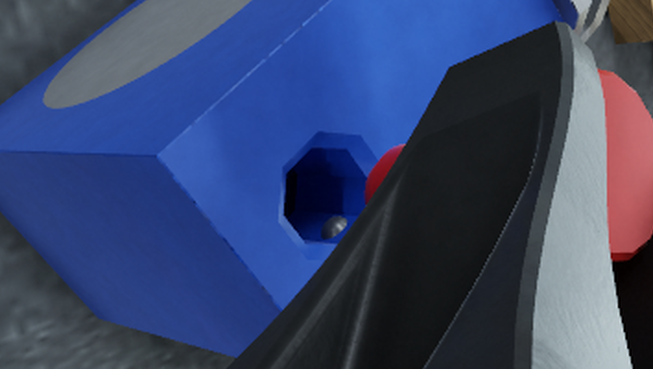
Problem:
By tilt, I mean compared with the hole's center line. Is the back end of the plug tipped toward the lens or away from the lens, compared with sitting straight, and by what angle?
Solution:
Away from the lens, 4.8°
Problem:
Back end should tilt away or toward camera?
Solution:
toward
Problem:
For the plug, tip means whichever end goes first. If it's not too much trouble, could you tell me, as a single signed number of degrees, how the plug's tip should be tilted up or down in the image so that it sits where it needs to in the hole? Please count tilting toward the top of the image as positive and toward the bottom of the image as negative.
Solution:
+8.2°
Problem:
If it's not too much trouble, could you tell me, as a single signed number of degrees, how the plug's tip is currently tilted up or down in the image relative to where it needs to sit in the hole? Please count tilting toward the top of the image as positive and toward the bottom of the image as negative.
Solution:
-8.2°
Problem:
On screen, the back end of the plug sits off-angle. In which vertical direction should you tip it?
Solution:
Down
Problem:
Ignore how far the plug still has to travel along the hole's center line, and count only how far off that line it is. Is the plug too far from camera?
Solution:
No
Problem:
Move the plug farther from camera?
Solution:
Yes
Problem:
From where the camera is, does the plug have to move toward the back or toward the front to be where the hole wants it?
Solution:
back
